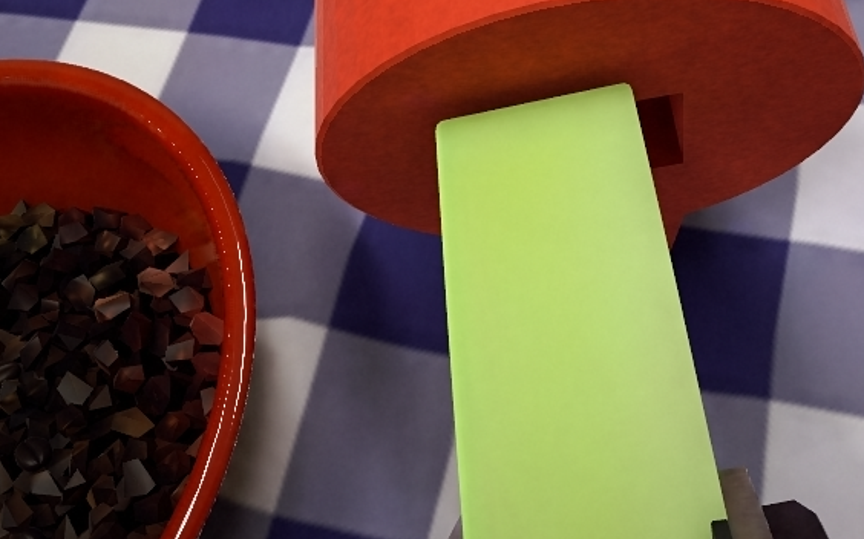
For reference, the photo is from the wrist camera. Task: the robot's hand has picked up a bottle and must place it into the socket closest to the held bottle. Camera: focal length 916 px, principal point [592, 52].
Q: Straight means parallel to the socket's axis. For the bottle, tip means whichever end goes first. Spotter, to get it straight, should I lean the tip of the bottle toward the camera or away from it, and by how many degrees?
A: Toward the camera, 5°
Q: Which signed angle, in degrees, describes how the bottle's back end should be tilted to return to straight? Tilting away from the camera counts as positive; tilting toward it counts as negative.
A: +5°
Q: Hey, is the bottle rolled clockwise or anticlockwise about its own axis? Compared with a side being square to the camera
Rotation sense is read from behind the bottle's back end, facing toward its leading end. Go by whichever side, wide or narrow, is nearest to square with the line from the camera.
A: Anticlockwise
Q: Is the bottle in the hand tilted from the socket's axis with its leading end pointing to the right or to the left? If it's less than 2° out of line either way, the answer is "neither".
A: neither
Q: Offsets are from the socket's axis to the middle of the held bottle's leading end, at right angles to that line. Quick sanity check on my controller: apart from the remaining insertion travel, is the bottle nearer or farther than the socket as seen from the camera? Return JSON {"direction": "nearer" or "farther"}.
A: {"direction": "nearer"}
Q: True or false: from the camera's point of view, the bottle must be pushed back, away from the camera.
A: True
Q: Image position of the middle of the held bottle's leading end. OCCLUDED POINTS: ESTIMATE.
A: [547, 140]
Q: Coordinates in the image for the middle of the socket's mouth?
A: [597, 145]
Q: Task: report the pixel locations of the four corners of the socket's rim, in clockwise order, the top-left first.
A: [495, 126], [682, 92], [684, 162], [524, 191]
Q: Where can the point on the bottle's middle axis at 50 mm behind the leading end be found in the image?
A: [592, 440]
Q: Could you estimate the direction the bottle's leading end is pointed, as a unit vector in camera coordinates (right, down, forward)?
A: [-0.16, -0.80, 0.58]
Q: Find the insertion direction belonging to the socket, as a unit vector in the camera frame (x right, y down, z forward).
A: [-0.15, -0.85, 0.50]
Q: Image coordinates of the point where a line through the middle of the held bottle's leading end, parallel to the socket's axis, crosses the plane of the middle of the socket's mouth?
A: [545, 124]
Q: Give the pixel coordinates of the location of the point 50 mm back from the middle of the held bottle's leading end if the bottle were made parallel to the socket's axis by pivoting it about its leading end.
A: [589, 446]
